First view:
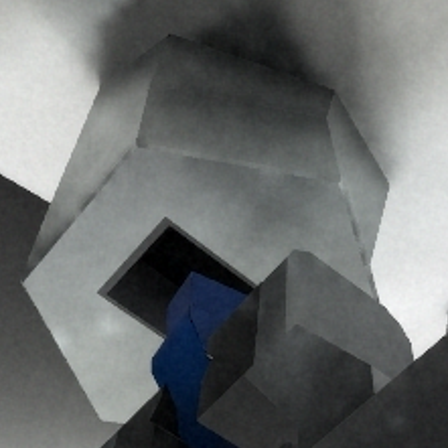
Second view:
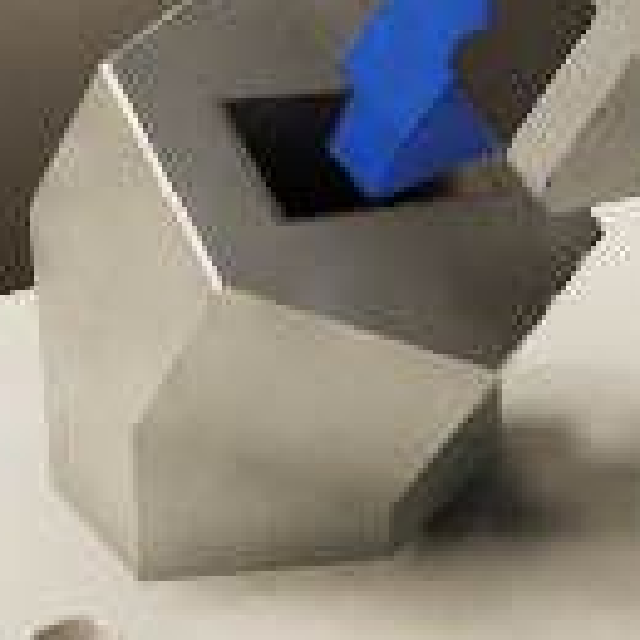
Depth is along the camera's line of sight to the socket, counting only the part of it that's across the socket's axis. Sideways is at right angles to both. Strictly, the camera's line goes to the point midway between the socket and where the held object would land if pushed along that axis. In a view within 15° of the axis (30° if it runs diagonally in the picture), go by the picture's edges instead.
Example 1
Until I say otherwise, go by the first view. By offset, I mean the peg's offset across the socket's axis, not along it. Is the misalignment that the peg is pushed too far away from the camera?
No
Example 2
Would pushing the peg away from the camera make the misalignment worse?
No
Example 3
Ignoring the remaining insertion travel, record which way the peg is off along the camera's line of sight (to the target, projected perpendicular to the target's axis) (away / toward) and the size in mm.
Toward, 5 mm
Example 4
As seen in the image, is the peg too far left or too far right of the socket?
Too far right
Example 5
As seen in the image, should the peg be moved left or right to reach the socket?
Left
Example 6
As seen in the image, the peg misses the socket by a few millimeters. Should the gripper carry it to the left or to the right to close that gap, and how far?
To the left, 4 mm
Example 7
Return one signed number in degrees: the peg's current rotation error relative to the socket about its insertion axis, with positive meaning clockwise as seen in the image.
-10
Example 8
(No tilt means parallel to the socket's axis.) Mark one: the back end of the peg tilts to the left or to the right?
right
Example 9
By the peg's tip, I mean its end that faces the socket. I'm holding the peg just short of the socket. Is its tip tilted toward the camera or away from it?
Toward the camera.
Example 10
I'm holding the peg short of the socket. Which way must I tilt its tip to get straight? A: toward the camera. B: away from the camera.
B
